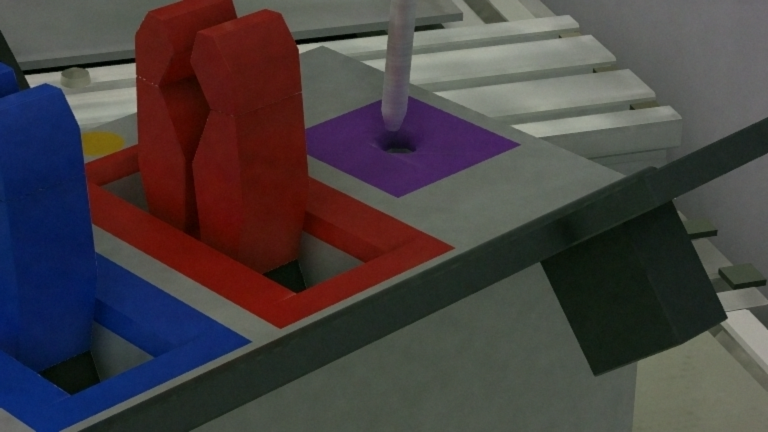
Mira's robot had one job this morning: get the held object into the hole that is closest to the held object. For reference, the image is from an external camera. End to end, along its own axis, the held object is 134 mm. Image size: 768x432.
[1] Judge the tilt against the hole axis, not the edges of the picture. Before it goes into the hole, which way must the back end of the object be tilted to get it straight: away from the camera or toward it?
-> The back end must be tilted 3.6° toward the camera.

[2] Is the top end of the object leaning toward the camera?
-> No

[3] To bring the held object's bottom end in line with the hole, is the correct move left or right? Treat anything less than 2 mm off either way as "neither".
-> neither

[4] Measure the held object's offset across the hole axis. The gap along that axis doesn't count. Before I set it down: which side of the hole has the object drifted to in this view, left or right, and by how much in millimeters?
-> Left, 1.4 millimeters

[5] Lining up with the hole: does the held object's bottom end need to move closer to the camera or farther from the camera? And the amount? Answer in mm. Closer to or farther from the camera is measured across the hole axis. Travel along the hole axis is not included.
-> closer, 2.7 mm

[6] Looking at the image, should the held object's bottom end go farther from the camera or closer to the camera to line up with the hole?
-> closer

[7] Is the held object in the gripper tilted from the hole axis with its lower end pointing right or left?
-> left

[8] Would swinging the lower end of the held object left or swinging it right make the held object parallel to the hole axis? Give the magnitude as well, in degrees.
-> right, 3.9°
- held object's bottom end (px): [392, 129]
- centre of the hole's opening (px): [399, 142]
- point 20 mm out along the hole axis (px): [401, 48]
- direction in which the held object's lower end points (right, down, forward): [-0.08, 0.91, 0.41]
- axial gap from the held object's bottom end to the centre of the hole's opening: 1.5 mm
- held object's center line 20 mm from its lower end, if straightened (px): [393, 35]
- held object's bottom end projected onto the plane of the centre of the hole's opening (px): [392, 136]
